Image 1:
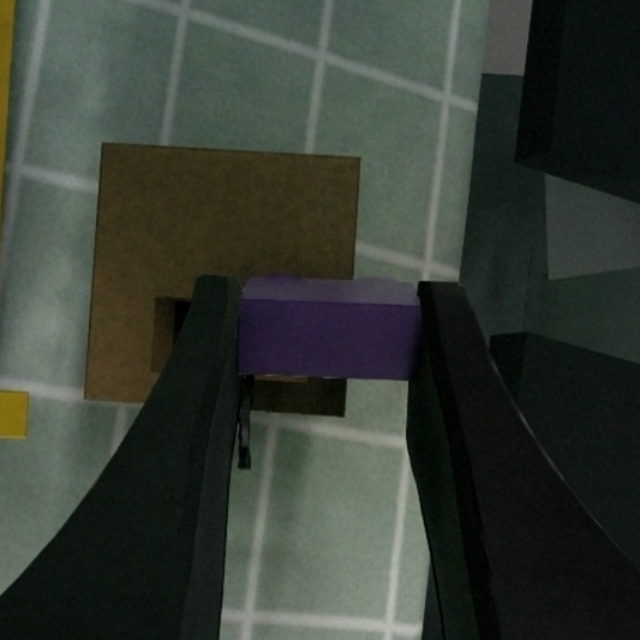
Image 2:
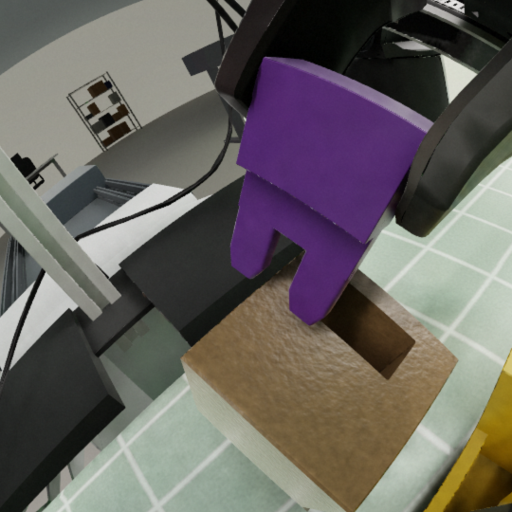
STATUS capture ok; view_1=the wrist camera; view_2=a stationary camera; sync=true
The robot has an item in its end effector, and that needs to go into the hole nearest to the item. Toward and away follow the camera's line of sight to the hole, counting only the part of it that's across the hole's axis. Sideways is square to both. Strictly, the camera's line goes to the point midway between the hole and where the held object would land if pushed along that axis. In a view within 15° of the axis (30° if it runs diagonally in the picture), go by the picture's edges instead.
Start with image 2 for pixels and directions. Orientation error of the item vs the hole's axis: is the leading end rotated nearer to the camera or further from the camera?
Nearer
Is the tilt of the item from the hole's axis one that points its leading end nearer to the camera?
Yes
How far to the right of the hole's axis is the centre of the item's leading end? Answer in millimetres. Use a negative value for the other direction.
-20.0
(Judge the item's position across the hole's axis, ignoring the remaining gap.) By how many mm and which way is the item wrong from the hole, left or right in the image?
20.0 mm left
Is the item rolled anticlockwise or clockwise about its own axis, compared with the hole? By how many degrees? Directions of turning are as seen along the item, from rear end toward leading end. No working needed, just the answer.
1° anticlockwise
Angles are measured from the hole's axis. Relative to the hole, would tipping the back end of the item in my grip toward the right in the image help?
No
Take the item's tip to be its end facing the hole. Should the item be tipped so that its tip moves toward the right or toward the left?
Its tip should move toward the right.
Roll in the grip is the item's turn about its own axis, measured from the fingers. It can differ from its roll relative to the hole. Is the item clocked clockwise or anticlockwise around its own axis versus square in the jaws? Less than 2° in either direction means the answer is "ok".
ok
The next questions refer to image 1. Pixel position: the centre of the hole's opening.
x=231, y=339
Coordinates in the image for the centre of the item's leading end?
x=329, y=285
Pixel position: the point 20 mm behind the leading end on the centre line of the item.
x=329, y=305
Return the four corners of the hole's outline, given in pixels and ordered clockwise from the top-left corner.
x=155, y=296, x=312, y=306, x=307, y=382, x=150, y=372
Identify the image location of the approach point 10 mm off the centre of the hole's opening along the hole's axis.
x=226, y=339
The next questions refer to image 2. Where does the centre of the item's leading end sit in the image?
x=272, y=291
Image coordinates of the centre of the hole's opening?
x=357, y=319
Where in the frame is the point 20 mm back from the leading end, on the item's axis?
x=301, y=221
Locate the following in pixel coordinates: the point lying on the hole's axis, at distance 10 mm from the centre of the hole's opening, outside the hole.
x=372, y=297
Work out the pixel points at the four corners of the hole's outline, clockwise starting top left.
x=292, y=297, x=327, y=265, x=416, y=341, x=387, y=380
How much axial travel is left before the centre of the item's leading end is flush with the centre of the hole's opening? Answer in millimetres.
3.1 mm
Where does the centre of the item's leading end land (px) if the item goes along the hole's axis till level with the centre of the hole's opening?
x=271, y=298
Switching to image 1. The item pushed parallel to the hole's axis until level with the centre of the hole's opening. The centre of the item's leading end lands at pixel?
x=329, y=286
